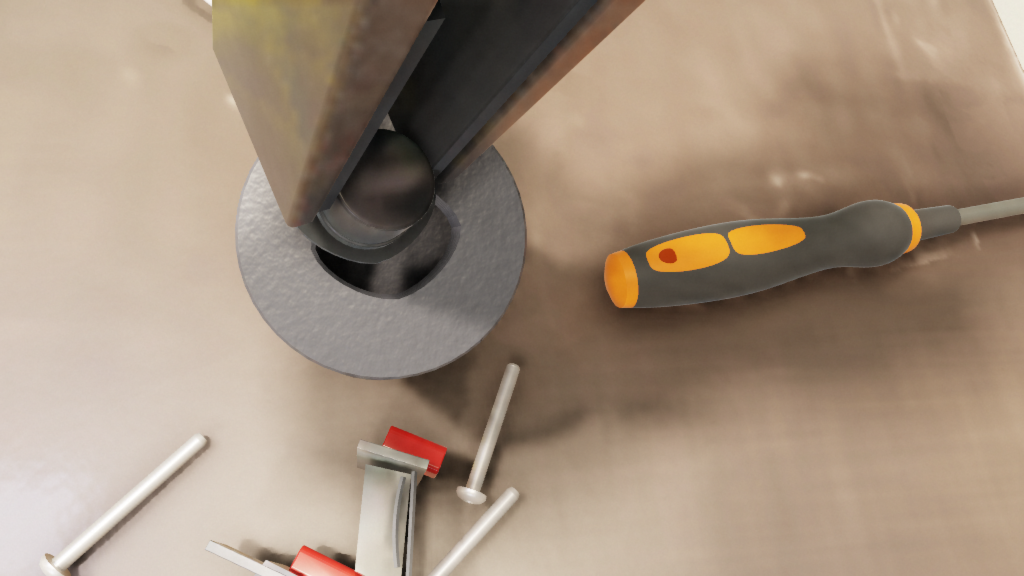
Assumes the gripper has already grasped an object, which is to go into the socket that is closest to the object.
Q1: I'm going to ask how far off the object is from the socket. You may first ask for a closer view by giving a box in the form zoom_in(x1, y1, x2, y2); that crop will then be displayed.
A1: zoom_in(190, 0, 540, 350)
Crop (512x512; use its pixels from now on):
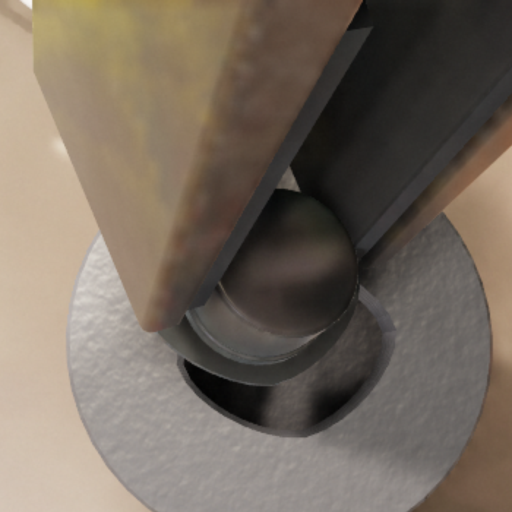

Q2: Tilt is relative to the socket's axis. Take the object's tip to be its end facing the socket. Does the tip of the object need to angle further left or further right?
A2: Further right

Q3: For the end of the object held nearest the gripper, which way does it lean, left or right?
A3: right

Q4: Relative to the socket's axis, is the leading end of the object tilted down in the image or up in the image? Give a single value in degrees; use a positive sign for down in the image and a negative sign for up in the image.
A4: +10.2

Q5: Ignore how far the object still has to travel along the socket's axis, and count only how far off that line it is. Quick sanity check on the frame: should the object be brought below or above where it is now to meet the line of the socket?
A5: Below

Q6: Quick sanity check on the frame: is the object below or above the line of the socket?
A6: Above

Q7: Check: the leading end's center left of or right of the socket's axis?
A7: Left

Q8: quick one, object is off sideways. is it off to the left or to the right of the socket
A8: to the left

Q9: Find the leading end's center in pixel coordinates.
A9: (253, 294)

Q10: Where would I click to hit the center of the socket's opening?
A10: (289, 347)

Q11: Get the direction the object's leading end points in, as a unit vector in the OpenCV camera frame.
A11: [-0.43, 0.12, 0.89]

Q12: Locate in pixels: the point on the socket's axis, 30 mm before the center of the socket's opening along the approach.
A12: (302, 342)

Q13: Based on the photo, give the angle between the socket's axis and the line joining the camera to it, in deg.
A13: 2.4

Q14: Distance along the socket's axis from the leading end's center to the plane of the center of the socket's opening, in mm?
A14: Can't tell exactly from nearly end-on: roughly 6 to 19 mm. A side view would help.

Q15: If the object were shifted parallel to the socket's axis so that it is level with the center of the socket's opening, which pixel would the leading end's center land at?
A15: (253, 298)
